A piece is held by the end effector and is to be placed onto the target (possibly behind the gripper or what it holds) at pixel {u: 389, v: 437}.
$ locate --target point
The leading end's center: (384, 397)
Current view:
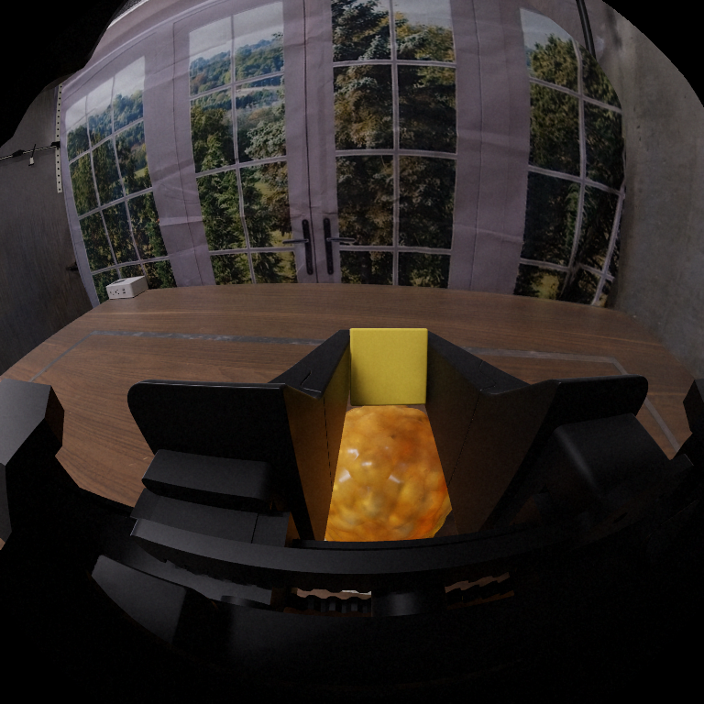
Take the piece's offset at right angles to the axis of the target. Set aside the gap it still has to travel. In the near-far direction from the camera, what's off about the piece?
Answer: It's too near the camera.
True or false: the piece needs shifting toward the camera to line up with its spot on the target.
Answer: False
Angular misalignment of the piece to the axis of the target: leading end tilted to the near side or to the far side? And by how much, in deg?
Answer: Near side, 27 deg
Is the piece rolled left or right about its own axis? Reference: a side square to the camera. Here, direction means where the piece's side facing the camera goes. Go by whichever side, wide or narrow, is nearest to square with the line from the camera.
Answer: Right
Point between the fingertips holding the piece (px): (378, 343)
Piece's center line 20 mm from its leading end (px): (385, 341)
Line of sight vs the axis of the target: 42 deg
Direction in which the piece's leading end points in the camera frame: [0.00, 1.00, 0.07]
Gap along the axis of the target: 31.3 mm
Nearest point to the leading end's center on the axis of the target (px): (393, 382)
